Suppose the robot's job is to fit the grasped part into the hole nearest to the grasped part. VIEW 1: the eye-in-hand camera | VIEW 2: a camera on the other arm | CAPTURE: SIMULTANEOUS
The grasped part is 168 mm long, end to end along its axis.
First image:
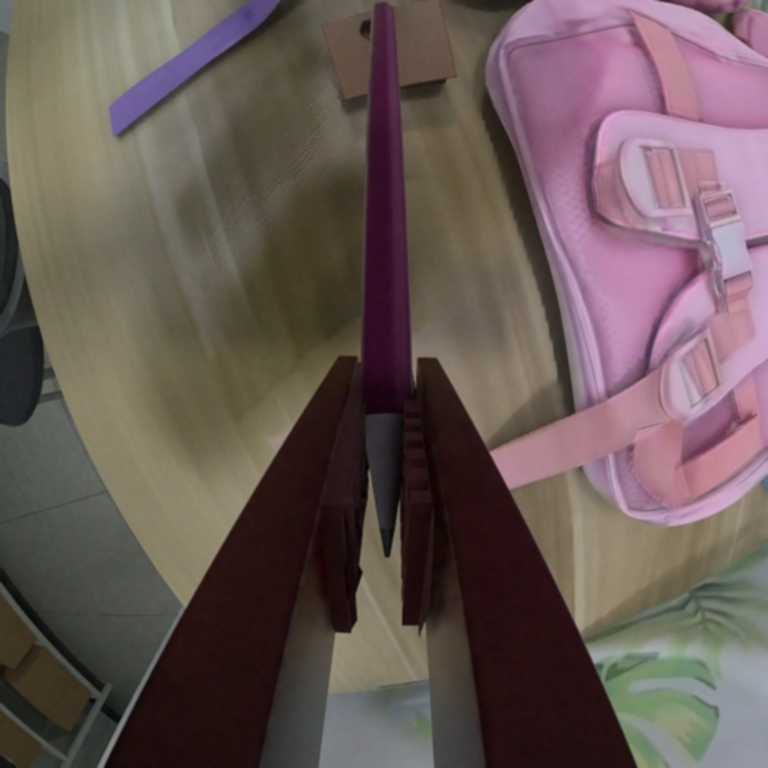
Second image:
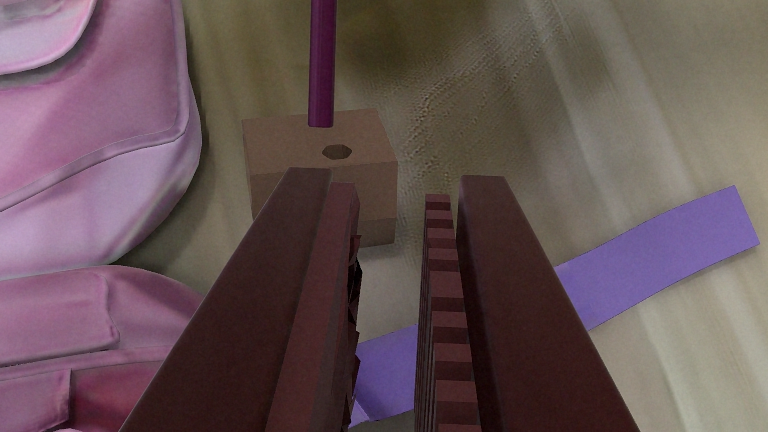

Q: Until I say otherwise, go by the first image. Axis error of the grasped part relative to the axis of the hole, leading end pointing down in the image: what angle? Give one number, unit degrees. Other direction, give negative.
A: -26

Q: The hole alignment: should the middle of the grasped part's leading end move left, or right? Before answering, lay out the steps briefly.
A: Leading end at (382, 10), hole at (371, 29)
Gap along the axis ≈ 13.7 mm
Pushed straight in, it lands at (382, 12)
Its miss has a component of 10.9 px right
Scale that way ≈ 2.51 px/mm
Offset = 10.9 / 2.51 = 4.3 mm
So: Left

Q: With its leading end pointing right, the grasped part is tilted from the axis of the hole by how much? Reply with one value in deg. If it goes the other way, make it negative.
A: 1

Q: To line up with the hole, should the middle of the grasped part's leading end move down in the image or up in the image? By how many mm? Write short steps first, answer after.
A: Leading end at (382, 10), hole at (371, 29)
Gap along the axis ≈ 13.7 mm
Pushed straight in, it lands at (382, 12)
Its miss has a component of 16.4 px up in the image
Scale that way ≈ 2.16 px/mm
Offset = 16.4 / 2.16 = 7.6 mm
So: Down, 7.6 mm
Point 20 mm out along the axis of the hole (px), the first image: (370, 27)
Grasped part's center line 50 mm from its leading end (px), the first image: (383, 66)
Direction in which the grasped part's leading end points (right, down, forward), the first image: [-0.01, -0.97, 0.26]
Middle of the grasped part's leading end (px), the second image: (320, 126)
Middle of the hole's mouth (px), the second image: (336, 151)
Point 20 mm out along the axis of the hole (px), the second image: (335, 98)
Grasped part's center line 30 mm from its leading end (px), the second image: (323, 31)
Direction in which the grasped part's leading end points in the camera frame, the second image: [-0.04, 0.99, 0.16]
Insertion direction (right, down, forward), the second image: [-0.01, 0.82, 0.57]
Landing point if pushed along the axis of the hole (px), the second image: (321, 163)

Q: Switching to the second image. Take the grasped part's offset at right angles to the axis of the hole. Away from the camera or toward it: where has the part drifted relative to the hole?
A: Toward it

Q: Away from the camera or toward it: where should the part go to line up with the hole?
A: Away from it
